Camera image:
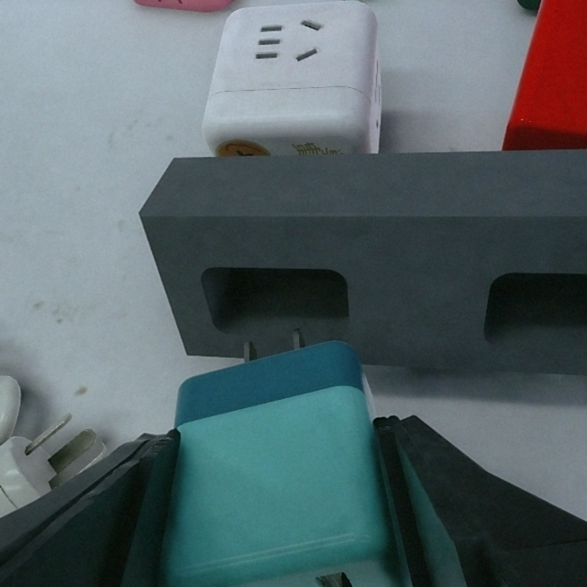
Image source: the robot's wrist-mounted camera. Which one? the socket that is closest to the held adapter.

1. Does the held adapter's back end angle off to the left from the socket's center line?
No
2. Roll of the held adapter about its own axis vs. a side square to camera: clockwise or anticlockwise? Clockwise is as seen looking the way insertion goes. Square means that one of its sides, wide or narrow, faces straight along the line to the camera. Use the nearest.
Anticlockwise
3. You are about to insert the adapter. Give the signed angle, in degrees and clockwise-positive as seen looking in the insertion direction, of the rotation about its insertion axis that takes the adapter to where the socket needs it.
+11°
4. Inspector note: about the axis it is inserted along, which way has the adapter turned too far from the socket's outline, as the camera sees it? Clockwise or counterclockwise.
counterclockwise
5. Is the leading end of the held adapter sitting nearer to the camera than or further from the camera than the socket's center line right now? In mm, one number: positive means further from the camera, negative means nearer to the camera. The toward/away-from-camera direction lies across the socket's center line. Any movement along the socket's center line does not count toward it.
-9.7
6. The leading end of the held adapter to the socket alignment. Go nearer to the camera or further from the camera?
Further
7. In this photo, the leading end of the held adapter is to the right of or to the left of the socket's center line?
Right
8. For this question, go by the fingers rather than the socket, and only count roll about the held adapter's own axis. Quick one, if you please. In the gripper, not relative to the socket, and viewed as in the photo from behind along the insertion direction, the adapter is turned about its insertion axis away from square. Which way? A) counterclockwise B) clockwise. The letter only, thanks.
A
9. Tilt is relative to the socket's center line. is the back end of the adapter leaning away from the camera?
no
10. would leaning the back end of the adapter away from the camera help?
yes
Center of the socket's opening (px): (275,304)
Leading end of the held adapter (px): (274,339)
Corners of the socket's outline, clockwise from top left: (196,266), (346,269), (350,340), (215,334)
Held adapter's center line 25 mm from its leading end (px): (278,421)
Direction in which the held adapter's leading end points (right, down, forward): [-0.06, -0.67, 0.74]
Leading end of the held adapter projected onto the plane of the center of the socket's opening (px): (289,282)
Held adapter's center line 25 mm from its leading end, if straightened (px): (253,420)
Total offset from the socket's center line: 9.9 mm
